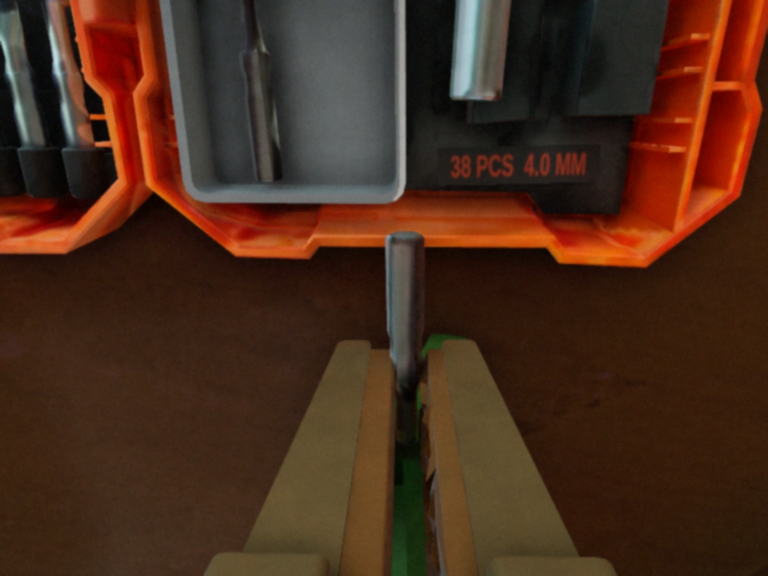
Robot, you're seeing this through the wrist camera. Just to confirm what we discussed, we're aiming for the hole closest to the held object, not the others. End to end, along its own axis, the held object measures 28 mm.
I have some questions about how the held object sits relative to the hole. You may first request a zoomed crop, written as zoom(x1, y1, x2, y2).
zoom(280, 210, 630, 560)
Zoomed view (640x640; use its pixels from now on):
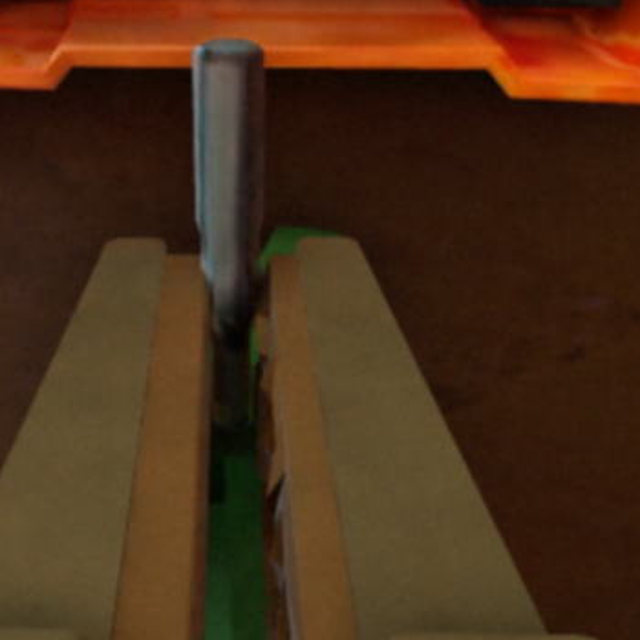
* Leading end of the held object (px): (232, 421)
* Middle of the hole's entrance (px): (203, 476)
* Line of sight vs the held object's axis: 53°
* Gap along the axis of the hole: 0.002 m
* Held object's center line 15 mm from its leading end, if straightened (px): (227, 235)
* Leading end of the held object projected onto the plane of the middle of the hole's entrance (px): (232, 449)
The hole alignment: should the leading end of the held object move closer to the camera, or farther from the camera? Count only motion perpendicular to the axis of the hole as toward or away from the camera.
Closer
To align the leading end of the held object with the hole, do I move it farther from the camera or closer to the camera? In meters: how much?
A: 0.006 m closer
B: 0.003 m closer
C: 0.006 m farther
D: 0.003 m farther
B
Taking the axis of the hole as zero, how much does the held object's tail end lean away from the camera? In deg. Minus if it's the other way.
0
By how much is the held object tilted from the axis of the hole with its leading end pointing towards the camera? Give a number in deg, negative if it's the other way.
0
